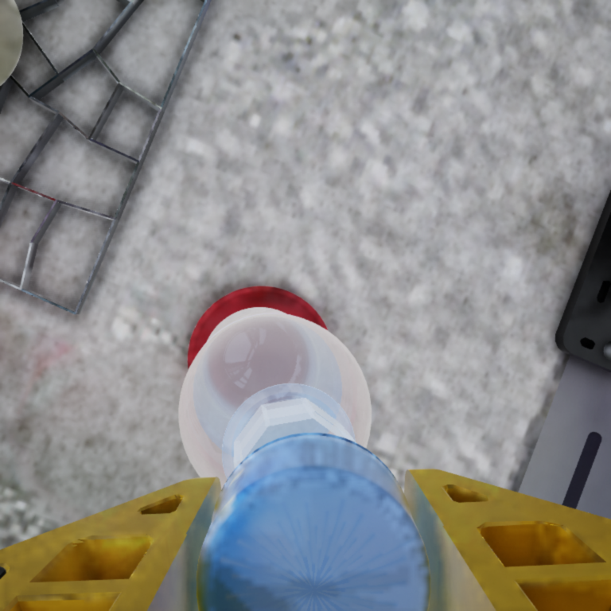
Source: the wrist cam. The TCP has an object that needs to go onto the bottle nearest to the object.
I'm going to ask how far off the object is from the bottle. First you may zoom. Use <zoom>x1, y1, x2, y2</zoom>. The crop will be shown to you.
<zoom>90, 271, 430, 611</zoom>
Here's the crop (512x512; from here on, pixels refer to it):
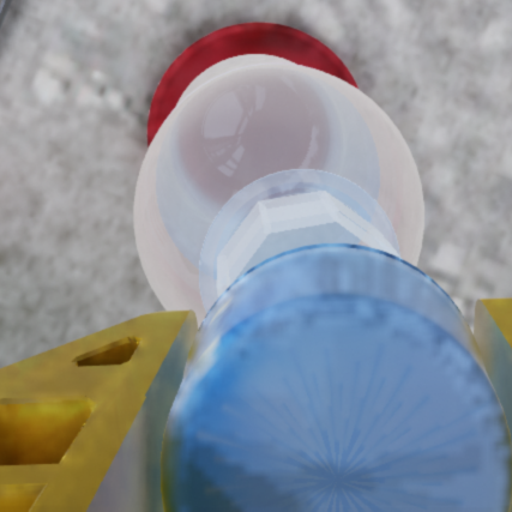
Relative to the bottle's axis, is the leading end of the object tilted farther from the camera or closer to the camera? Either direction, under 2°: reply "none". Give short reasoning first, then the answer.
Leading end at (334,388)
10 mm back along its center line: (335,431)
If it were straight, that would be at (348,432)
The difference has a component of 5.1 px closer to the camera
At about 10.13 px/mm, that's 5.1 / 10.13 = 0.5 mm
Its tail end leans asin(0.5 / 10) = 3° that way, so its leading end points farther from the camera
So: farther
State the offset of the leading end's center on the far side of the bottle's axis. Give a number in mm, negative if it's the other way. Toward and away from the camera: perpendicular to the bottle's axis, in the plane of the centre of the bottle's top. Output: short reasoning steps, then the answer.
Leading end at (334,388), bottle at (314,309)
Gap along the axis ≈ 20.8 mm
Pushed straight on, it lands at (313,323)
Its miss has a component of 12.8 px farther from the camera
Scale that way ≈ 7.33 px/mm
Offset = 12.8 / 7.33 = 1.7 mm
So: 1.7
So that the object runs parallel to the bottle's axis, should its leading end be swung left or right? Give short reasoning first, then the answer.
Leading end at (334,388)
10 mm back along its center line: (335,431)
If it were straight, that would be at (348,432)
The difference has a component of 11.8 px left
At about 10.46 px/mm, that's 11.8 / 10.46 = 1.1 mm
Its tail end leans asin(1.1 / 10) = 6° that way, so its leading end points right
So: left
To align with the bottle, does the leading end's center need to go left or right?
right
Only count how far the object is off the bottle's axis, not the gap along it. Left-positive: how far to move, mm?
-0.7 mm
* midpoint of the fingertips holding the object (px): (332,339)
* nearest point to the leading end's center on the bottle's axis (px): (335,371)
